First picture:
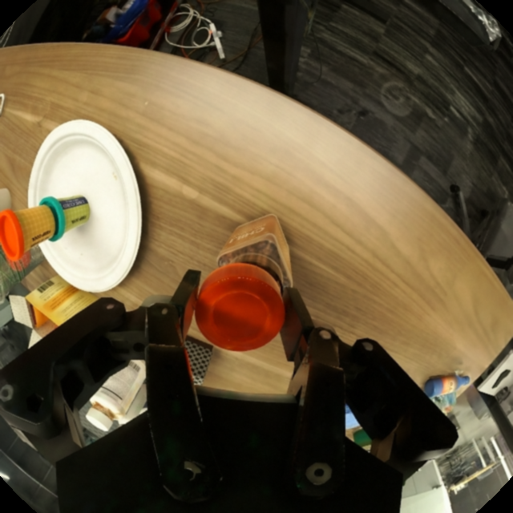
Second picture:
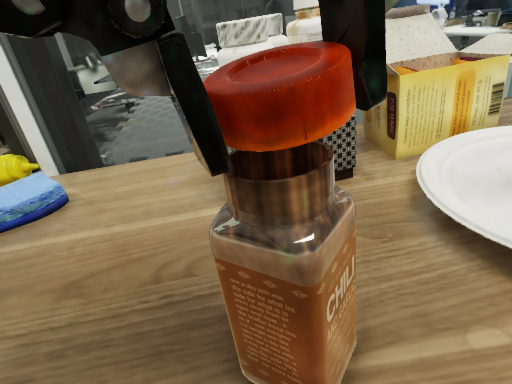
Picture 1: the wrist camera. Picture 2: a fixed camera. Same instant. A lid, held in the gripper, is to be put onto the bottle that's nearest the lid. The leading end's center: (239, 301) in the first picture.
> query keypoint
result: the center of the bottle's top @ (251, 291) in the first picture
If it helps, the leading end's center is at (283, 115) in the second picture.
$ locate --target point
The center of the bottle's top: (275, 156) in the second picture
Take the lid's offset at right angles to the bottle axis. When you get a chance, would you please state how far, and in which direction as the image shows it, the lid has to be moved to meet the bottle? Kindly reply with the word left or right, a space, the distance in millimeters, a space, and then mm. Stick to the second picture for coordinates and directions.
left 3.9 mm

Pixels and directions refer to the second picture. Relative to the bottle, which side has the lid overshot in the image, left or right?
Right

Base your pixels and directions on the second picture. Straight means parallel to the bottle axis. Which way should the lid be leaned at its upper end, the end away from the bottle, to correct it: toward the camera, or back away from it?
Back away from it

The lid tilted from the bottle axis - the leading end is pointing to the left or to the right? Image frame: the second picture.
Right

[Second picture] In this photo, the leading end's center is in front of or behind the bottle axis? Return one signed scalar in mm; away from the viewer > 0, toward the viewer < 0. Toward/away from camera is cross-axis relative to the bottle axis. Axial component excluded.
2.7

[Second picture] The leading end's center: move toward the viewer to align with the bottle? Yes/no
Yes
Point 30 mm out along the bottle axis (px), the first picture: (244, 322)
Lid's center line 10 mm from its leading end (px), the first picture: (239, 311)
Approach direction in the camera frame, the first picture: [0.09, -0.36, 0.93]
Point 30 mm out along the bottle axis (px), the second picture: (264, 60)
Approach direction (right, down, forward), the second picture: [0.14, 0.87, 0.46]
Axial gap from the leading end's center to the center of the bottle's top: 12.6 mm
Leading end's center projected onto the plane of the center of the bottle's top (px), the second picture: (287, 152)
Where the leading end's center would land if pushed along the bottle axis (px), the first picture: (243, 290)
